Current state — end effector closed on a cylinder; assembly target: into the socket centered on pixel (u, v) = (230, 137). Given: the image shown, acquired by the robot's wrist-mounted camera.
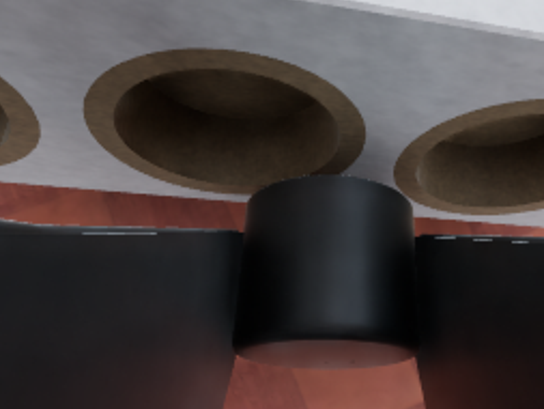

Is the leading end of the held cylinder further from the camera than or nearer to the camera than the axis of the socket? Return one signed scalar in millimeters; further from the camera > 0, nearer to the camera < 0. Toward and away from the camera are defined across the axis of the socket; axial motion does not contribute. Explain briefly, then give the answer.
Leading end at (329, 212), socket at (230, 137)
Gap along the axis ≈ 7.2 mm
Pushed straight in, it lands at (330, 175)
Its miss has a component of 32.3 px further from the camera
Scale that way ≈ 2.86 px/mm
Offset = 32.3 / 2.86 = 11.3 mm
Final answer: +11.3
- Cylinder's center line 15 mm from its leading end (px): (328, 297)
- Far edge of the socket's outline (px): (236, 185)
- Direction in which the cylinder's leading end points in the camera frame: [0.00, -0.88, 0.47]
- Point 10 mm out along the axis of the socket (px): (225, 194)
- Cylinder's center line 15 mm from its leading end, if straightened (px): (329, 297)
